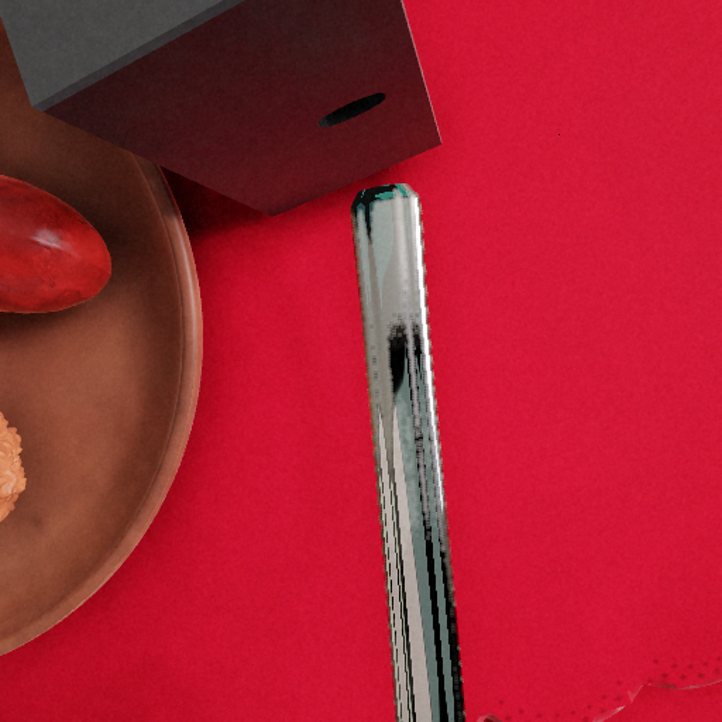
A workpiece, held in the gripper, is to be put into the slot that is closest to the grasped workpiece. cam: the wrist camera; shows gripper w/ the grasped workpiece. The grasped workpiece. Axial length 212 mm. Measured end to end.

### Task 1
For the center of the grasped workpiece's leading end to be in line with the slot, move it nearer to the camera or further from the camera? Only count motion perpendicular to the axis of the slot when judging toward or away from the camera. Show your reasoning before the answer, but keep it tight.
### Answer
Leading end at (383, 189), slot at (351, 110)
Gap along the axis ≈ 15.2 mm
Pushed straight in, it lands at (350, 91)
Its miss has a component of 18.1 px nearer to the camera
Scale that way ≈ 2.96 px/mm
Offset = 18.1 / 2.96 = 6.1 mm
Answer: Further
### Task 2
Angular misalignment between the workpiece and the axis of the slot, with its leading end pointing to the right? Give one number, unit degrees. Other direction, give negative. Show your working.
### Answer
Leading end at (383, 189)
50 mm back along its center line: (409, 537)
If it were straight, that would be at (493, 510)
The difference has a component of 84.6 px to the left
At about 7.01 px/mm, that's 84.6 / 7.01 = 12.1 mm
Its back end leans asin(12.1 / 50) = 14° that way, so its leading end points to the right
Answer: +14
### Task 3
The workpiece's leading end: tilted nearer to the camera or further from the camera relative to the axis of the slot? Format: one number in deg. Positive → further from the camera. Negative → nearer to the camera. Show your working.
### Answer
If it were straight, the workpiece would be seen about 74° from end-on
It's seen about 67° from end-on
Its back end leans 74 - 67 = 7° nearer to the camera, so its leading end points further from the camera
Answer: +7
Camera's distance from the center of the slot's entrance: 9.5 cm
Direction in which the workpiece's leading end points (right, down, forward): [-0.07, -0.99, 0.10]
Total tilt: 16°
